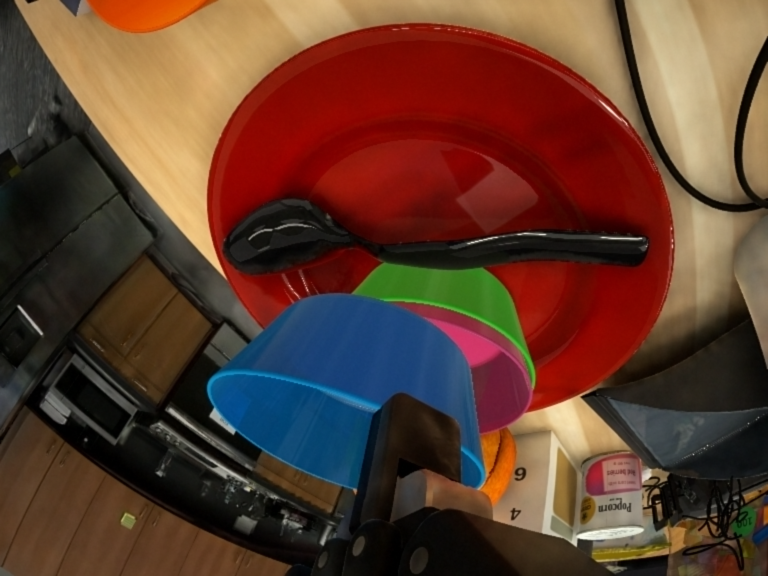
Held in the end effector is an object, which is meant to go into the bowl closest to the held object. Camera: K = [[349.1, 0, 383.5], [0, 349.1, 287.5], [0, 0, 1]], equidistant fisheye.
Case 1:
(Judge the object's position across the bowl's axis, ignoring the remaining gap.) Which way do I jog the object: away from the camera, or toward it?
away
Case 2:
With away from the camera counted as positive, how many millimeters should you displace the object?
17.6 mm
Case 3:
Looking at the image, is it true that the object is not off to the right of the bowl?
Yes
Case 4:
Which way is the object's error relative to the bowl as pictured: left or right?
Left
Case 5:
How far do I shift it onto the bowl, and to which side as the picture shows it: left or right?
26.0 mm to the right
